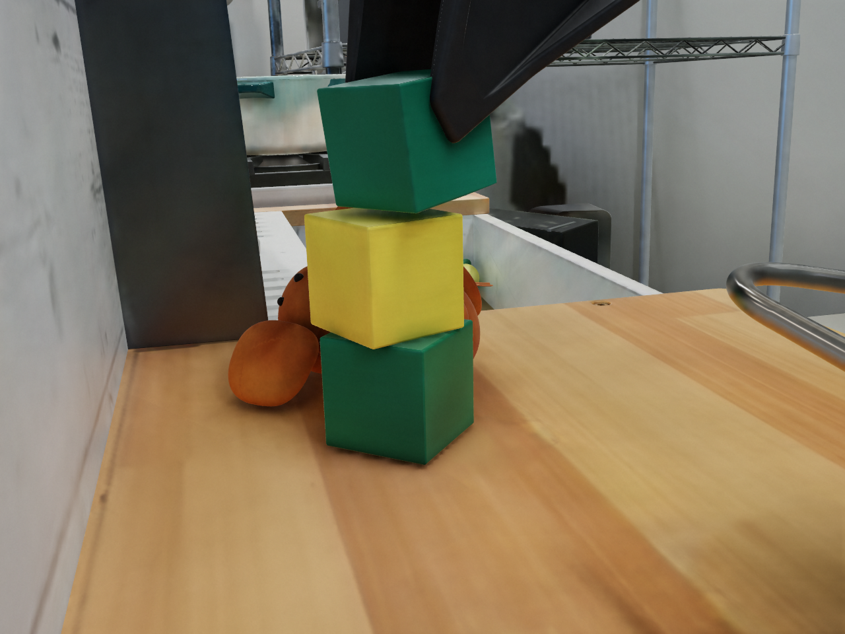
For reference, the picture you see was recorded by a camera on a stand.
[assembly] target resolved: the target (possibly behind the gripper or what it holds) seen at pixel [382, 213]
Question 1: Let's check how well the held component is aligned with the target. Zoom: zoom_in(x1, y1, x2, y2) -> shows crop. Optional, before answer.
zoom_in(230, 20, 590, 380)
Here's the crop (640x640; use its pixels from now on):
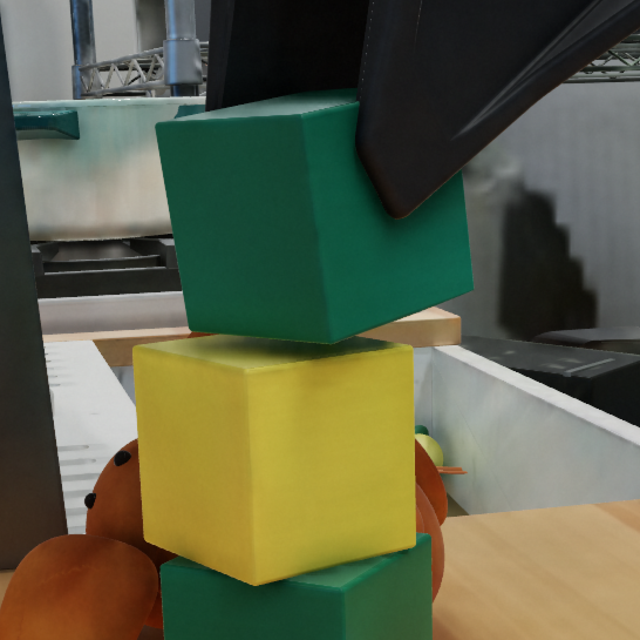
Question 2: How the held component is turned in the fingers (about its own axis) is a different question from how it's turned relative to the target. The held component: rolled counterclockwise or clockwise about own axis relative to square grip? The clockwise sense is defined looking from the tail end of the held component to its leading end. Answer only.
counterclockwise
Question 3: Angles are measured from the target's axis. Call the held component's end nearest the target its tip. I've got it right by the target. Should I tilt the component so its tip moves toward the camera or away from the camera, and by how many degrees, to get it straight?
Tip toward the camera, 4°
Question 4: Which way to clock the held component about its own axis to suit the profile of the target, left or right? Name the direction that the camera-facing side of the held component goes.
left
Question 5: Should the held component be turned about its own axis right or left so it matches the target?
left
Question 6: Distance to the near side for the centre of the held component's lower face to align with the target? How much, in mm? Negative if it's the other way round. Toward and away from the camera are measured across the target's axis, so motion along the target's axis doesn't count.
2.3
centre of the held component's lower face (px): [331, 312]
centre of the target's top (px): [270, 344]
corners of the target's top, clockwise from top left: [128, 345], [292, 324], [417, 344], [244, 370]
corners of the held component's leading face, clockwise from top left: [187, 332], [332, 285], [476, 292], [331, 345]
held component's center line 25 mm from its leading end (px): [307, 131]
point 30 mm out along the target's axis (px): [262, 123]
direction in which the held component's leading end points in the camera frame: [0.13, 0.93, 0.34]
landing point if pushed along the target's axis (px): [332, 340]
